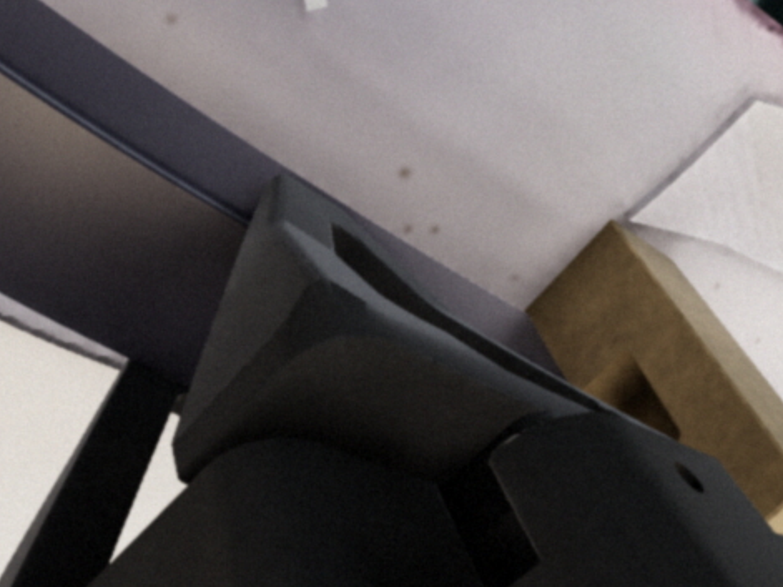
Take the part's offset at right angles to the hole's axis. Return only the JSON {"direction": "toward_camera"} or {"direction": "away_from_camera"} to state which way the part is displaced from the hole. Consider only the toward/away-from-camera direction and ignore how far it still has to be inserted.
{"direction": "away_from_camera"}

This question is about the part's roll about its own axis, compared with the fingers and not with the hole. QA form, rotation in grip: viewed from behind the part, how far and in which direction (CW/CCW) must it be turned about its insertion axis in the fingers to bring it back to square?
2° CCW

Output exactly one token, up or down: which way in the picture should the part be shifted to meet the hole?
down

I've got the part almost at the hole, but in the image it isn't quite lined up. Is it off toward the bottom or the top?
top

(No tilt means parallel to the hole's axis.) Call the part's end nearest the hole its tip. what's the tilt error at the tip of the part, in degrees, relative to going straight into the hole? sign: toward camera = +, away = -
-5°

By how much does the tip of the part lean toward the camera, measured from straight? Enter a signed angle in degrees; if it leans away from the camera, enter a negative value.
-5°

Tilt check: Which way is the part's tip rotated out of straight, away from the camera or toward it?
The tip is rotated 5° away from the camera.
